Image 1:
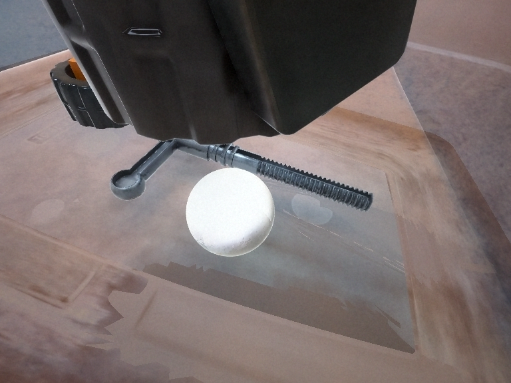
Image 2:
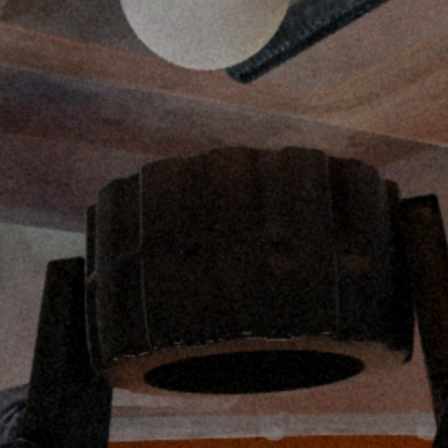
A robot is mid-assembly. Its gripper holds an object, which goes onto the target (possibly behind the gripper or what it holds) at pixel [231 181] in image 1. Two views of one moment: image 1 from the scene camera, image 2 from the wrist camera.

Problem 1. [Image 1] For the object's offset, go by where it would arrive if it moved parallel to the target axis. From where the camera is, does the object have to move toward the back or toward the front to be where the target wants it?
front

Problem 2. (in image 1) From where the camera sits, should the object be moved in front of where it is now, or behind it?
in front

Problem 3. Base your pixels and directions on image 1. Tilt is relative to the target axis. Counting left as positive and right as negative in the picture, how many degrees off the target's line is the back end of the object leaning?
6°

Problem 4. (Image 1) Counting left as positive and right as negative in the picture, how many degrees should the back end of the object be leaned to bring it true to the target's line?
-6°

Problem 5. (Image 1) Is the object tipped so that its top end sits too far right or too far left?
left

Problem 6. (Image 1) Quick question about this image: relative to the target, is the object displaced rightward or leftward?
It's displaced leftward.

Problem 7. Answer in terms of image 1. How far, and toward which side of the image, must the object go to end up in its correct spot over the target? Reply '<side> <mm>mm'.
right 1mm

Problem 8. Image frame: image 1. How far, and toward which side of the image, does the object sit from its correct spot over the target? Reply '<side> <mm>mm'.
left 1mm
